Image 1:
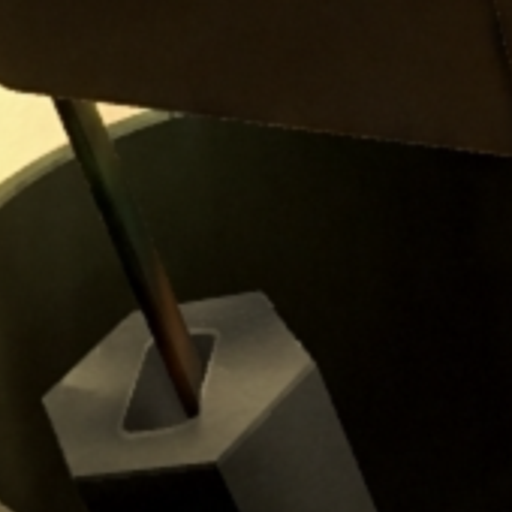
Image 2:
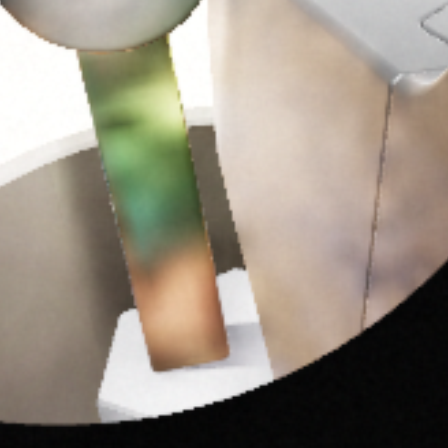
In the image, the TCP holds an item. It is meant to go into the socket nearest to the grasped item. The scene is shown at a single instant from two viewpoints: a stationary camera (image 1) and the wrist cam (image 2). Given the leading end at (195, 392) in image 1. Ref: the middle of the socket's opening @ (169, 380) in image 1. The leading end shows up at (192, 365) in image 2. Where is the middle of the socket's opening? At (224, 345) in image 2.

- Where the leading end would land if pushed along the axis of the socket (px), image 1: (197, 396)
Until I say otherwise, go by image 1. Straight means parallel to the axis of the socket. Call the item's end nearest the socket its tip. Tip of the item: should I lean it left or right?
Right.
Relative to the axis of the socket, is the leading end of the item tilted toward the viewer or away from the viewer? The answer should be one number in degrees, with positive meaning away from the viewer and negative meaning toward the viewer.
1.8
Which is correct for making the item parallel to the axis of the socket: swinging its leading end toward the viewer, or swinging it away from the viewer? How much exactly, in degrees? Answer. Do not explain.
Toward, 1.8 deg
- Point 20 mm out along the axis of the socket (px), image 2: (193, 176)
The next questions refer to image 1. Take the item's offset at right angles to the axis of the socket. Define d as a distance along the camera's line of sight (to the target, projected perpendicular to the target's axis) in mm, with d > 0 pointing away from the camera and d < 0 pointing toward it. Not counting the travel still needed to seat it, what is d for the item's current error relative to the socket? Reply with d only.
-4.1
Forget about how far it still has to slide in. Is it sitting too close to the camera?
Yes
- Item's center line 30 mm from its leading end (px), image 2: (134, 108)
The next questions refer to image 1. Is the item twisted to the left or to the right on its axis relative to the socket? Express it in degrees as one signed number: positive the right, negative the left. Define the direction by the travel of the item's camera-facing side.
10.4
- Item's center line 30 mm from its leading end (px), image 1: (85, 118)
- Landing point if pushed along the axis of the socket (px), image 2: (192, 368)
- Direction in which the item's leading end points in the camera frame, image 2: [0.13, 0.86, 0.49]
